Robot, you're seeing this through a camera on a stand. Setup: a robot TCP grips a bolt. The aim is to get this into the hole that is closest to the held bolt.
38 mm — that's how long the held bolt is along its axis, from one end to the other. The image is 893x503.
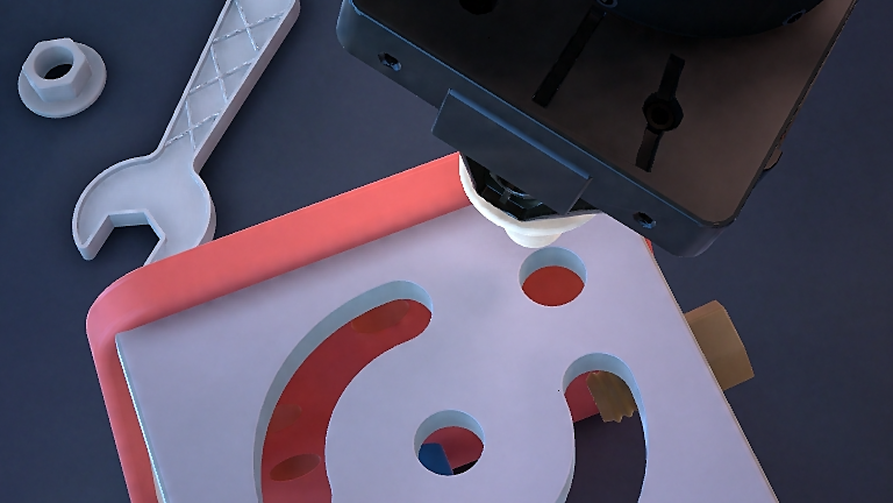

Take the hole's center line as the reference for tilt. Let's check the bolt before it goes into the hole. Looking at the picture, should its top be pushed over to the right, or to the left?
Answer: Left
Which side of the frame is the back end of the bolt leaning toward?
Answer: Right
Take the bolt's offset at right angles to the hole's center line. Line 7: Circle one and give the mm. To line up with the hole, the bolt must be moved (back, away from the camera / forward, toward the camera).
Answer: Forward, toward the camera, 3.5 mm
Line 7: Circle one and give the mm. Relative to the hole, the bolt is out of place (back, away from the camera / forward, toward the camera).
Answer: Back, away from the camera, 3.5 mm
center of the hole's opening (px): [552, 276]
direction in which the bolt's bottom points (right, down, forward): [0.00, 0.46, 0.89]
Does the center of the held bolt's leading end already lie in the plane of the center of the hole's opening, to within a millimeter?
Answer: no
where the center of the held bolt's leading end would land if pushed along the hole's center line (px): [536, 263]
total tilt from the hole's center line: 5.1 degrees
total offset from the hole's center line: 4.9 mm
